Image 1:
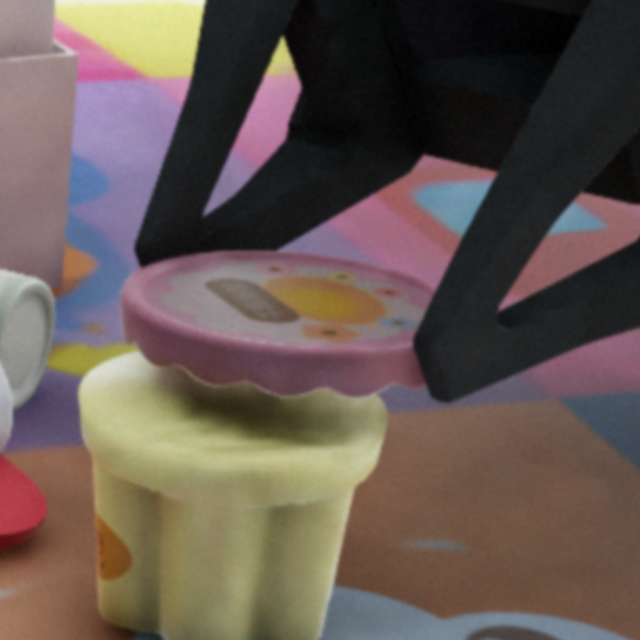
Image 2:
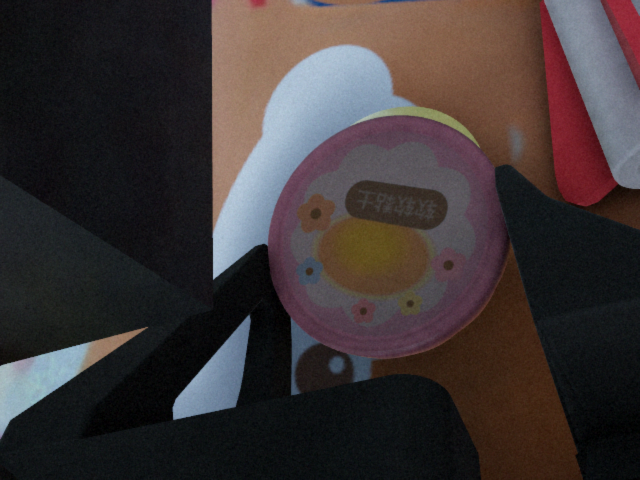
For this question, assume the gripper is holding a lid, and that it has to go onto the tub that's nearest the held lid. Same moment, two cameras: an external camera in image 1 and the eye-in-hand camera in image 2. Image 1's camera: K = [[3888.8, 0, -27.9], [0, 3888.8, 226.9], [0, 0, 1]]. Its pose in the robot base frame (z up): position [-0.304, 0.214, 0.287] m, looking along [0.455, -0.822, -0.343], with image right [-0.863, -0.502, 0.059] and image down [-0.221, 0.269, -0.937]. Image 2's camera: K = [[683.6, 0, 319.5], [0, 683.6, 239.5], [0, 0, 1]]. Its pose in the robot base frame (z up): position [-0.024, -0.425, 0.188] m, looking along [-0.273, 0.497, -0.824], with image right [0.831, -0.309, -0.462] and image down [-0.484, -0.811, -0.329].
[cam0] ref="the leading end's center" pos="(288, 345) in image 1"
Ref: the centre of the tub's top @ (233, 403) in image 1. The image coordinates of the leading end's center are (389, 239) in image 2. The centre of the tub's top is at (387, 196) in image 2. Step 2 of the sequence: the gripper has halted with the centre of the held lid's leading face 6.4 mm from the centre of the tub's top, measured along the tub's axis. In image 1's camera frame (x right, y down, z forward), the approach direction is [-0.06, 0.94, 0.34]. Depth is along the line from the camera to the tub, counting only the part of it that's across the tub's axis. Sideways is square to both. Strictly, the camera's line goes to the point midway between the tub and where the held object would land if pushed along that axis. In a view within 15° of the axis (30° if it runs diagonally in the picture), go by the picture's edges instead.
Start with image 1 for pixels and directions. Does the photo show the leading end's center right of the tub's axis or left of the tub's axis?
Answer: Right

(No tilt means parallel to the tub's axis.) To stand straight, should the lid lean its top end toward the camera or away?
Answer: toward

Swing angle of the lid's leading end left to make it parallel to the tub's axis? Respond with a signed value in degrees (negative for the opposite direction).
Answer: 1

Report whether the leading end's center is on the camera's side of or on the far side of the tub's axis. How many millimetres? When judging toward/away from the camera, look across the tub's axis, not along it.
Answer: Far side, 12.2 mm

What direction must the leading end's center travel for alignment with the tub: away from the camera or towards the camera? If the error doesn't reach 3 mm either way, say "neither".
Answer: Towards
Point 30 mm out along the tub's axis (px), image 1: (248, 234)
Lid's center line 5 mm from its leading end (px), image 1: (291, 317)
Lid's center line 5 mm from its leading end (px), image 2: (382, 233)
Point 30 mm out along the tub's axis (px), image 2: (335, 144)
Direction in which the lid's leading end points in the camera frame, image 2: [0.41, 0.30, 0.86]
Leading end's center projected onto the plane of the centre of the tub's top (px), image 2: (399, 248)
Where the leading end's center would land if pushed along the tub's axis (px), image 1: (285, 380)
